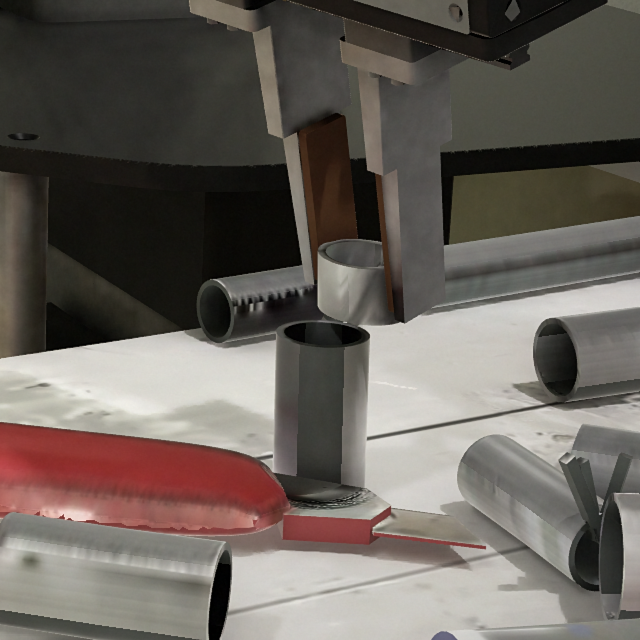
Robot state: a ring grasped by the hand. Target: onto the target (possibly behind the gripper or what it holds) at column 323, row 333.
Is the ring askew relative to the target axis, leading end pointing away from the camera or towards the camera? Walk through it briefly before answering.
If it were straight, the ring would be seen about 74° from end-on
It's seen about 69° from end-on
Its back end leans 74 - 69 = 5° towards the camera, so its leading end points away from the camera
So: Away
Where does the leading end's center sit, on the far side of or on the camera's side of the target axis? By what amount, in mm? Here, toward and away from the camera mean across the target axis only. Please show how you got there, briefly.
Leading end at (363, 310), target at (323, 333)
Gap along the axis ≈ 4.7 mm
Pushed straight on, it lands at (362, 327)
Its miss has a component of 8.1 px away from the camera
Scale that way ≈ 1.05 px/mm
Offset = 8.1 / 1.05 = 7.7 mm
So: Far side, 7.7 mm
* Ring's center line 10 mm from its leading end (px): (364, 277)
